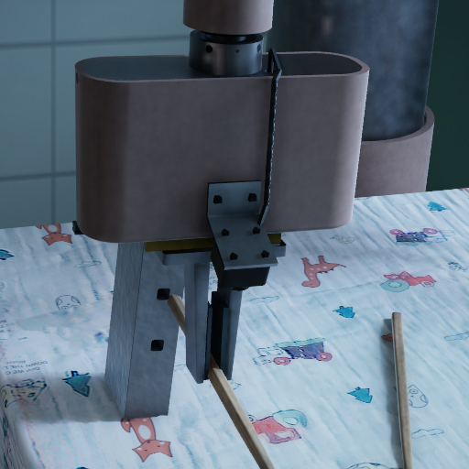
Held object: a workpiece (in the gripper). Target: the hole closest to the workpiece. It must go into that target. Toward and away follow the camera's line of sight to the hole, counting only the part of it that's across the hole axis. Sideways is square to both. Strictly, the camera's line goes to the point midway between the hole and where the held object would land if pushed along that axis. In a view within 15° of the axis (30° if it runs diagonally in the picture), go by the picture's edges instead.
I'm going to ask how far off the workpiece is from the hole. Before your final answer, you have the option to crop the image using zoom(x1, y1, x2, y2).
zoom(120, 240, 220, 340)
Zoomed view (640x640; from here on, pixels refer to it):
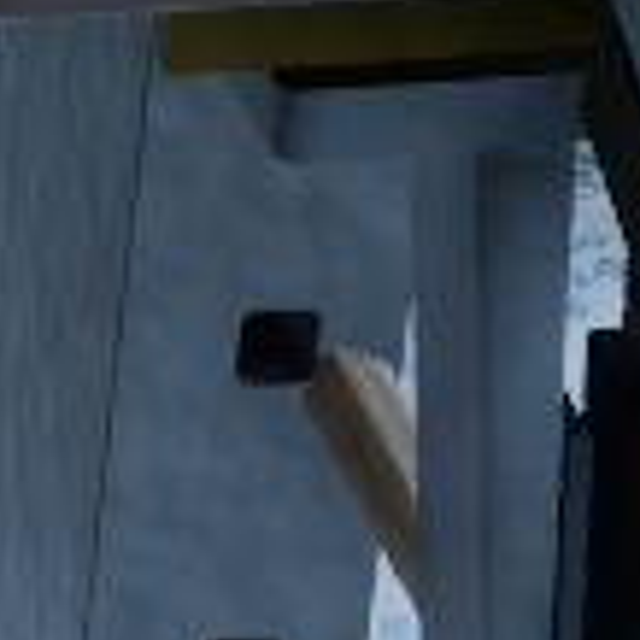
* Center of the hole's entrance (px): (278, 347)
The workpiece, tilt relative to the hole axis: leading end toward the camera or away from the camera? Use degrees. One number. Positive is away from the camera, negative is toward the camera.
1
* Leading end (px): (339, 374)
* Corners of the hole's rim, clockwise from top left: (241, 311), (323, 307), (314, 383), (232, 387)
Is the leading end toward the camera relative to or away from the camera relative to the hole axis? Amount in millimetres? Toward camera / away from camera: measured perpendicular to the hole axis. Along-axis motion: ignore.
Toward, 1 mm
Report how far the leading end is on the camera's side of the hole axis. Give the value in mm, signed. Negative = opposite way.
1
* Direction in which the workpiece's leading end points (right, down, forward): [-0.30, -0.43, 0.85]
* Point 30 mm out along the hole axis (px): (371, 503)
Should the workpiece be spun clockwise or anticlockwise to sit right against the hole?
anticlockwise
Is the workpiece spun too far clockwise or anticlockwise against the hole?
clockwise
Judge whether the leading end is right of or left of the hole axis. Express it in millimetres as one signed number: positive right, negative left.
4
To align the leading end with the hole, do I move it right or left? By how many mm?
Left, 4 mm
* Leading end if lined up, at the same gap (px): (310, 400)
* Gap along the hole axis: 10 mm
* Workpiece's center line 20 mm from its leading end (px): (397, 479)
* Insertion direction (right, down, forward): [-0.32, -0.43, 0.84]
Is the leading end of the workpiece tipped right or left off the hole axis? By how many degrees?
Right, 1°
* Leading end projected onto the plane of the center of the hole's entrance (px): (307, 321)
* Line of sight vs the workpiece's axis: 32°
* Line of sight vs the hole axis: 33°
